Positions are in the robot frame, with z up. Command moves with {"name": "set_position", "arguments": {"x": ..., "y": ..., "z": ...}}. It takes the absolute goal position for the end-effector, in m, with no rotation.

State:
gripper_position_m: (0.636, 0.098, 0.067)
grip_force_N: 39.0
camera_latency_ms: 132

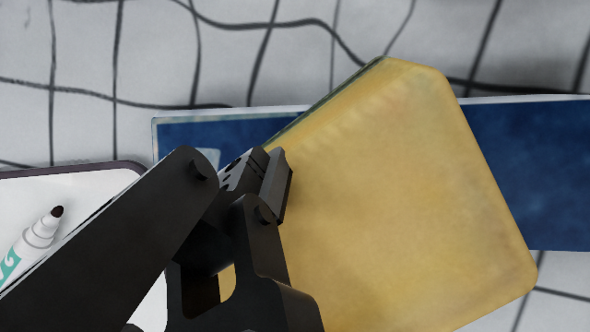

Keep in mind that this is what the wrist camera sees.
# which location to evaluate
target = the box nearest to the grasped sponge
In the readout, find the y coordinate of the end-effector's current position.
0.098 m

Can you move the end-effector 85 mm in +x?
{"name": "set_position", "arguments": {"x": 0.721, "y": 0.098, "z": 0.067}}
